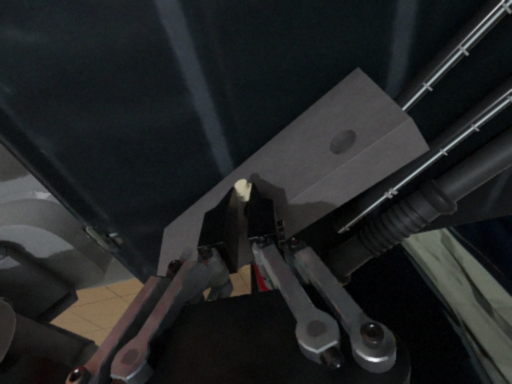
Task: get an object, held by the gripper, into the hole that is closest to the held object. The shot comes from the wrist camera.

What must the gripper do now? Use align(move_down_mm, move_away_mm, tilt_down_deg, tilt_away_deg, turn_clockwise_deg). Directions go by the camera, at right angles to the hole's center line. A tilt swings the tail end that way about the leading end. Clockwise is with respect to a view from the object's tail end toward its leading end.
align(4.5, 1.7, 21, 8, 0)
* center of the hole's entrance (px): [252, 207]
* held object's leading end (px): [246, 195]
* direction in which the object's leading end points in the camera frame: [0.36, 0.71, 0.61]
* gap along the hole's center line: 9.8 mm
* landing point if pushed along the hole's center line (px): [257, 202]
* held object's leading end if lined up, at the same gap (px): [241, 200]
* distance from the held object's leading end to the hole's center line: 4.8 mm
